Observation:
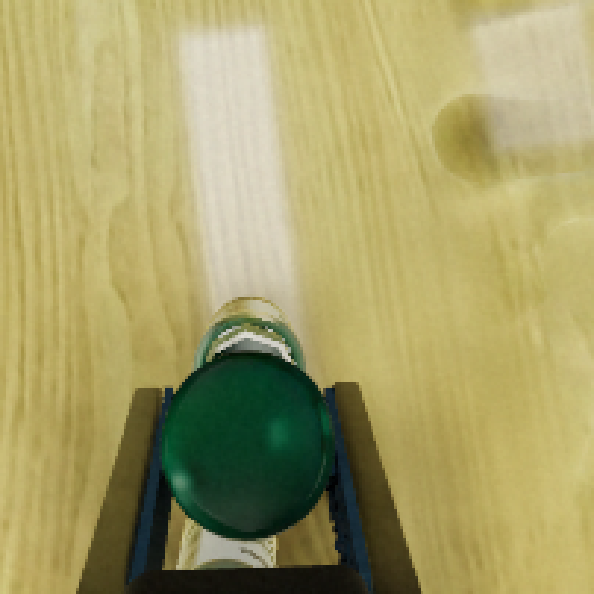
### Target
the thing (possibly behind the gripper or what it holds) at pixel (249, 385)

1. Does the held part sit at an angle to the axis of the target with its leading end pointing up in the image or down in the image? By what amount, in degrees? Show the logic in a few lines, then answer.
Leading end at [248, 454]
20 mm back along its center line: [248, 440]
If it were straight, that would be at [247, 483]
The difference has a component of 41.1 px up in the image
At about 5.33 px/mm, that's 41.1 / 5.33 = 7.7 mm
Its tail end leans asin(7.7 / 20) = 23° that way, so its leading end points down in the image
So: 23° down

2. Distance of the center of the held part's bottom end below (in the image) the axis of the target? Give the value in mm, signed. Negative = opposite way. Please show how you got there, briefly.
Leading end at [248, 454], target at [249, 385]
Gap along the axis ≈ 34.9 mm
Pushed straight on, it lands at [248, 417]
Its miss has a component of 32.2 px down in the image
Scale that way ≈ 3.84 px/mm
Offset = 32.2 / 3.84 = 8.4 mm
So: 8.4

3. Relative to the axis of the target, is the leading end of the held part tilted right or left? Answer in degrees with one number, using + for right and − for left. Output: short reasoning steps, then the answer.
Leading end at [248, 454]
20 mm back along its center line: [248, 440]
If it were straight, that would be at [247, 483]
The difference has a component of 0.5 px right
At about 5.0 px/mm, that's 0.5 / 5.0 = 0.1 mm
Its tail end leans asin(0.1 / 20) = 0° that way
So: 0

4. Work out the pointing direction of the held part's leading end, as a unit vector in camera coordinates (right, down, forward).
[-0.03, 0.54, 0.84]

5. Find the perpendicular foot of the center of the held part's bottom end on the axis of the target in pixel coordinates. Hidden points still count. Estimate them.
[248, 415]

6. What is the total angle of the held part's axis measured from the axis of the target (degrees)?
23
